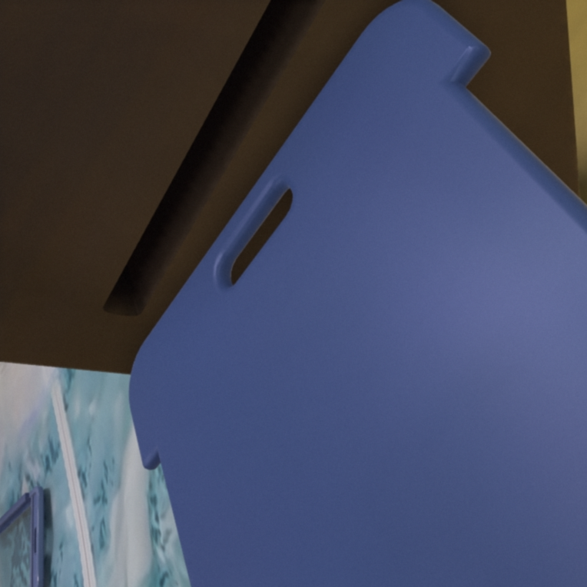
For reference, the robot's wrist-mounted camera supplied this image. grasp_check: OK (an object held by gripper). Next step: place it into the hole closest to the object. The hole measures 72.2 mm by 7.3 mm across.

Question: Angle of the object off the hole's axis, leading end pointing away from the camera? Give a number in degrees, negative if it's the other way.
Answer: 2
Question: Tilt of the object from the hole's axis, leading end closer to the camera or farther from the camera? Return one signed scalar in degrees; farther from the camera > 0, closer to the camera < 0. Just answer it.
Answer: 2
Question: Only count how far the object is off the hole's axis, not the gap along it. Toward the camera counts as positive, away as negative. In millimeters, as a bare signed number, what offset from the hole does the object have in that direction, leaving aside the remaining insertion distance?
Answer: 2.7
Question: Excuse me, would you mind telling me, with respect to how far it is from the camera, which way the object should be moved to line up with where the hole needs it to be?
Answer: Farther from the camera
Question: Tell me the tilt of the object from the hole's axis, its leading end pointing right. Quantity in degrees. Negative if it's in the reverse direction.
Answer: 0
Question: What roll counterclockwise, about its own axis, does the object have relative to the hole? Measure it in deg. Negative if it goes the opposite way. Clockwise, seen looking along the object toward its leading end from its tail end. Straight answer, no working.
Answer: -4
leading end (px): [245, 207]
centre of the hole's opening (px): [213, 149]
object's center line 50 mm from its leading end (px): [411, 553]
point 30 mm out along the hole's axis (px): [279, 284]
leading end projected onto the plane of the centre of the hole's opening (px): [209, 135]
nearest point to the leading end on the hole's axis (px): [248, 221]
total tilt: 2°
